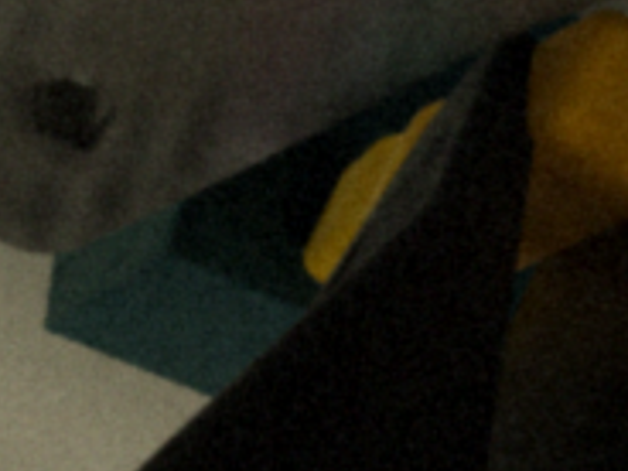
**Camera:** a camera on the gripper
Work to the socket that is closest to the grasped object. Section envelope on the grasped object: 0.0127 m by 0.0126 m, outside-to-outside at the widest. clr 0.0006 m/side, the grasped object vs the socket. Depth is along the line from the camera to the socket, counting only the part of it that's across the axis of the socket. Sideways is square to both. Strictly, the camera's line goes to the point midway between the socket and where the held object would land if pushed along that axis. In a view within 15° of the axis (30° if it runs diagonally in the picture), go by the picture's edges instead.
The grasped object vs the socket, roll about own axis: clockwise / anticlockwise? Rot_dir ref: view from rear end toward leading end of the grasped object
Clockwise

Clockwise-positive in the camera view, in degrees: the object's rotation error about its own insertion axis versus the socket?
8°

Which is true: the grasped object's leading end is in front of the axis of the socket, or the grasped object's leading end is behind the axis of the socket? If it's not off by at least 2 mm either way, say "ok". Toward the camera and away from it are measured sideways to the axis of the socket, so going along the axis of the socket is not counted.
In front

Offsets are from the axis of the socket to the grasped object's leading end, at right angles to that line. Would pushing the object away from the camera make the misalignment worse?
No

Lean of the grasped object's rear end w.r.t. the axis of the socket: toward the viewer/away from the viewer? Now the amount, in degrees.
0°

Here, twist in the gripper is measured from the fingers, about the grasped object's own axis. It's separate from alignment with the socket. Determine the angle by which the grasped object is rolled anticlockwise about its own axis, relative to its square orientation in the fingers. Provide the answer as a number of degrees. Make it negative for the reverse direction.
-2
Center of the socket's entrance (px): (363, 192)
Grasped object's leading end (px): (364, 247)
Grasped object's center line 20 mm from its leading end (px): (455, 198)
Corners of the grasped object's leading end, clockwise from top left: (341, 167), (435, 225), (386, 329), (290, 271)
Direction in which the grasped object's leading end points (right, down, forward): [-0.43, 0.30, 0.85]
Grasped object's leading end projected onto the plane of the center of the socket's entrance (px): (355, 252)
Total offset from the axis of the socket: 5.8 mm
